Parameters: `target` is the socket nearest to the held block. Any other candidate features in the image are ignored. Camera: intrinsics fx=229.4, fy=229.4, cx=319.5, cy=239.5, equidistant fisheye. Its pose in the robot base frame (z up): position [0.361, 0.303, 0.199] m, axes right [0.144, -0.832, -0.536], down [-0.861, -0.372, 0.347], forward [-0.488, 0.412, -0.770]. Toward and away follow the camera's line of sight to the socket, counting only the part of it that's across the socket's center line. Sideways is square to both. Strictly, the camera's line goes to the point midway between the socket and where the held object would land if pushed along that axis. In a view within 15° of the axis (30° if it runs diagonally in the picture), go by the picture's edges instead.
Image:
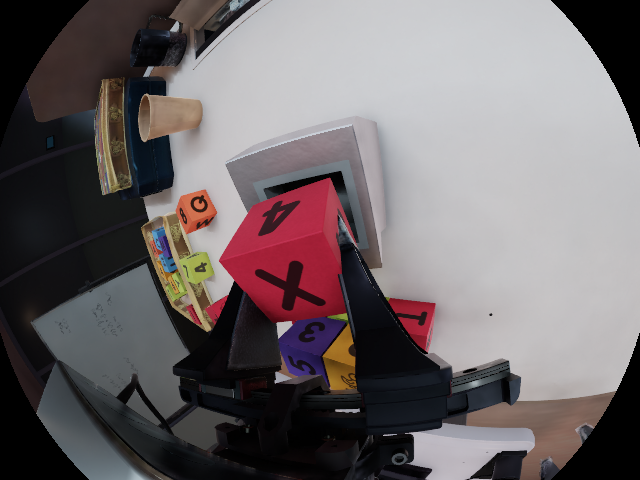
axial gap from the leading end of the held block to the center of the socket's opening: 9.4 mm
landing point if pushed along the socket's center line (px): (309, 218)
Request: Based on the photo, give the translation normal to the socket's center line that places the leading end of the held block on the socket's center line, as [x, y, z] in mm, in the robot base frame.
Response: [1.9, -1.4, -0.3]
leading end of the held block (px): (306, 226)
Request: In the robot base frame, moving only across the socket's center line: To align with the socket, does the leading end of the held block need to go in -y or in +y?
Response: -y
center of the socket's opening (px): (312, 215)
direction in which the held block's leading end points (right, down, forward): [0.09, -0.61, 0.79]
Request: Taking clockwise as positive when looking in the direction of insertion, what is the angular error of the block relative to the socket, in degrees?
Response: -5°
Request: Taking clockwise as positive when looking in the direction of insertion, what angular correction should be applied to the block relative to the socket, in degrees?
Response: 5°
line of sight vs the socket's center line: 33°
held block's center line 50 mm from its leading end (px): (291, 288)
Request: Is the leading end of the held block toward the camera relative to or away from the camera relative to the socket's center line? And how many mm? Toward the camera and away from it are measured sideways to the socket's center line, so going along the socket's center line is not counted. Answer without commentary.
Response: away, 2.2 mm
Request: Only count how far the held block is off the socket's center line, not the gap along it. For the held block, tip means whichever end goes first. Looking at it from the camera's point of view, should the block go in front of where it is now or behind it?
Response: front
